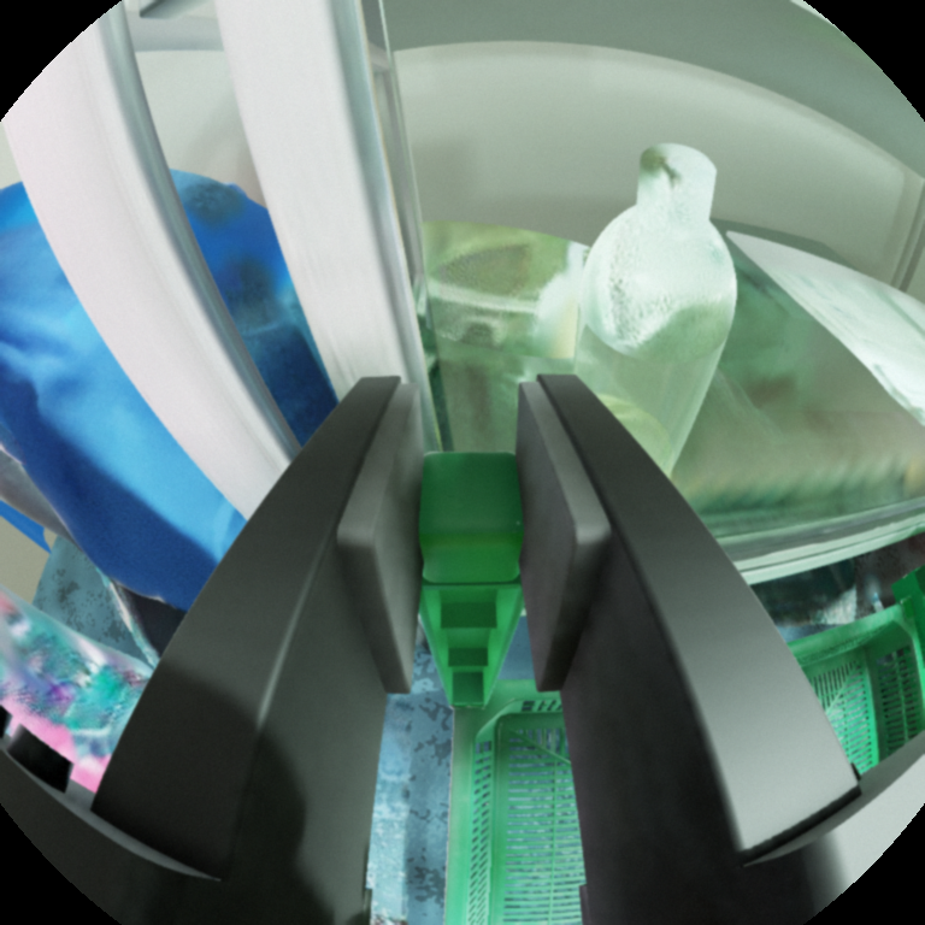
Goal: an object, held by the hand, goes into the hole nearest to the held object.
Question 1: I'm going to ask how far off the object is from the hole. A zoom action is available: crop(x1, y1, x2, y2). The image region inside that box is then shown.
crop(410, 620, 540, 750)
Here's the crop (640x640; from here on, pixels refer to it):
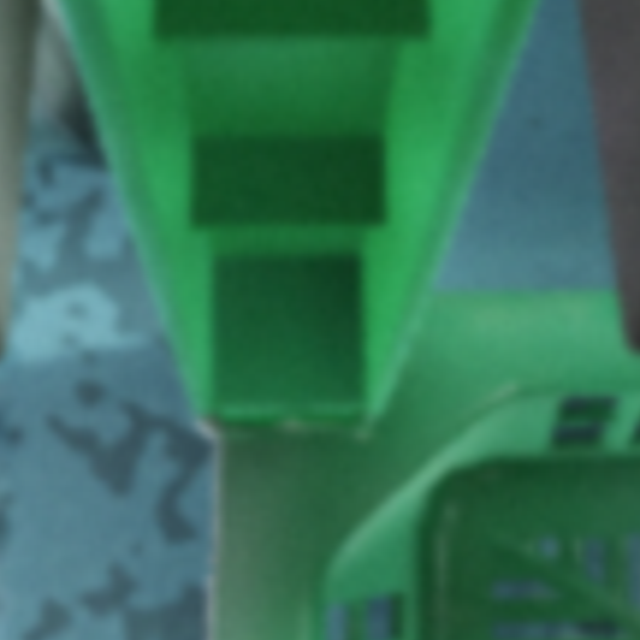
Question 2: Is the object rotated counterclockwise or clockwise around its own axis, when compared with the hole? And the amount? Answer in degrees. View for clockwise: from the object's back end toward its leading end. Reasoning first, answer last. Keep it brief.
Across its leading end, its midline runs from (217, 352) to (356, 350)
Matched to the hole, that would run from (217, 349) to (356, 354)
So it's rolled about 3° counterclockwise
Answer: Counterclockwise, 3 deg
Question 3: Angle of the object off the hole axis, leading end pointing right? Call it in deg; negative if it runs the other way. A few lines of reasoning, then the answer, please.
Leading end at (287, 352)
50 mm back along its center line: (288, 276)
If it were straight, that would be at (245, 310)
The difference has a component of 42.1 px right
At about 10.22 px/mm, that's 42.1 / 10.22 = 4.1 mm
Its back end leans asin(4.1 / 50) = 5° that way, so its leading end points left
Answer: -5
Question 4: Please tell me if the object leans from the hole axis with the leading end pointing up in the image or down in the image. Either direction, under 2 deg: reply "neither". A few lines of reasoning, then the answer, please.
Leading end at (287, 352)
50 mm back along its center line: (288, 276)
If it were straight, that would be at (245, 310)
The difference has a component of 33.8 px up in the image
At about 9.69 px/mm, that's 33.8 / 9.69 = 3.5 mm
Its back end leans asin(3.5 / 50) = 4° that way, so its leading end points down in the image
Answer: Down
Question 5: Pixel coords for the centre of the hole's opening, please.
(289, 353)
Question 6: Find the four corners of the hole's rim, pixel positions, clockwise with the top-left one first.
(218, 281), (365, 284), (361, 426), (211, 421)
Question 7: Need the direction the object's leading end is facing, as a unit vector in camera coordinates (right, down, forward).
[0.01, 0.67, 0.74]
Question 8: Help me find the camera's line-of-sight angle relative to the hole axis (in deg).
7 deg
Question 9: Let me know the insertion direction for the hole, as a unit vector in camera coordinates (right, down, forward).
[0.09, 0.61, 0.78]
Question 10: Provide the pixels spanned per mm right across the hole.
8.2
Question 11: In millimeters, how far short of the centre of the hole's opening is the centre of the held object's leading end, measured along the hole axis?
Unclear from nearly end-on: probably 0 to 9 mm. A side view would settle it.
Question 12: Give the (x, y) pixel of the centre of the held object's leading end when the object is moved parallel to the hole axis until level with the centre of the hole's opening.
(288, 353)
